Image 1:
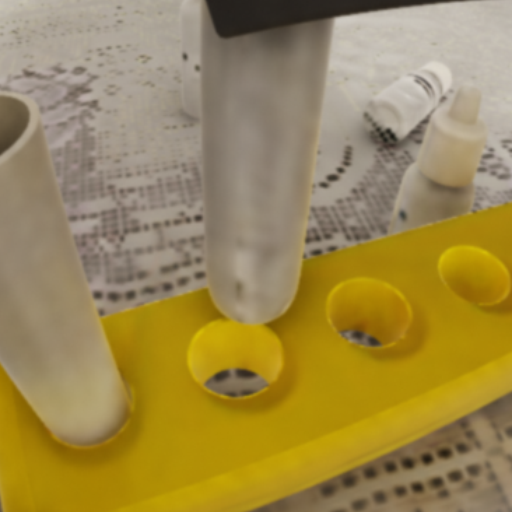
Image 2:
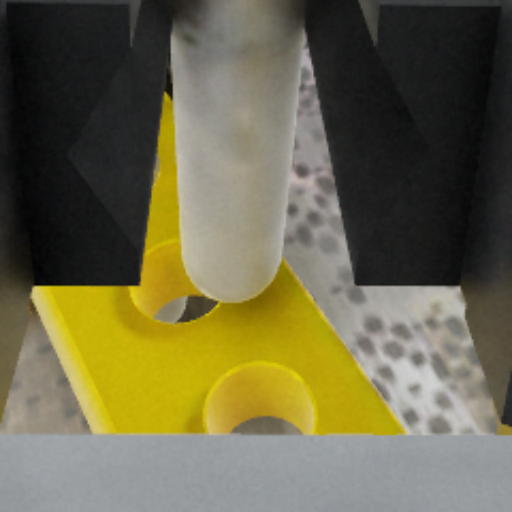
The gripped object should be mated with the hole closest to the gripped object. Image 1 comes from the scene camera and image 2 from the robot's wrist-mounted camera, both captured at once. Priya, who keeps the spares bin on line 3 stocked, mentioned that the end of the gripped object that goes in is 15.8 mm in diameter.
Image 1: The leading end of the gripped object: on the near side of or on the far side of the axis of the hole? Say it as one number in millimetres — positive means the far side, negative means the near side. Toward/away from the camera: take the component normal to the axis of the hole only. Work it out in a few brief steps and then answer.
Image 1: lower end at [251, 301], hole at [235, 355]
Image 2: lower end at [231, 271], hole at [179, 279]
Let g be the gap along the axis, d the offset away from image 1's camera, and s the offset to the right in image 1
s ≈ 2.7 mm
In image 1 it looks 9.5 mm out along the axis: 0.54 g + 0.84 d - 0.02 s = 9.5
In image 2 it looks 8.4 mm across the axis (right is positive): 0.99 d - 0.1 s = 8.4
Solving: g = 4.1 mm, d = 8.8 mm
So: 8.8

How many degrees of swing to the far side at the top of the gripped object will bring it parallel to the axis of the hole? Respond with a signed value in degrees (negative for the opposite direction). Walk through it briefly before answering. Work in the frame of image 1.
If it were straight, the gripped object would be seen about 38° from end-on
It's seen about 44° from end-on
Its top leans 44 - 38 = 6° to the far side, so its lower end points to the near side
So: -6
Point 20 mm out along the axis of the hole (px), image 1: [235, 281]
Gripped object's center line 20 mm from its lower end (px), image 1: [255, 211]
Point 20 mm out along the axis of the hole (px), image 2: [164, 206]
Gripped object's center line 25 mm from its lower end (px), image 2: [233, 173]
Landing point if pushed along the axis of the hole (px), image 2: [233, 286]
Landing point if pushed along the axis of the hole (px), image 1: [251, 316]

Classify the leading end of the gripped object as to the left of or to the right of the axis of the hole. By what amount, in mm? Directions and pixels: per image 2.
8.5 mm right

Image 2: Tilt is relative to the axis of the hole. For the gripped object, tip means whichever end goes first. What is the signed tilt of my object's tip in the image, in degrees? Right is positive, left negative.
-5°

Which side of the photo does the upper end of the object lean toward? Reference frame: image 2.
The right.

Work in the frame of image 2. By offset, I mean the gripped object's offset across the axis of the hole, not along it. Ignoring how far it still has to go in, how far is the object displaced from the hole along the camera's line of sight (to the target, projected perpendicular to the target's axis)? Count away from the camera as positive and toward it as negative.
-3.2 mm

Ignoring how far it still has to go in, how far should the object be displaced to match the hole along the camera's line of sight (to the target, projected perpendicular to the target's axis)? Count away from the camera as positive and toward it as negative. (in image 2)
+3.2 mm
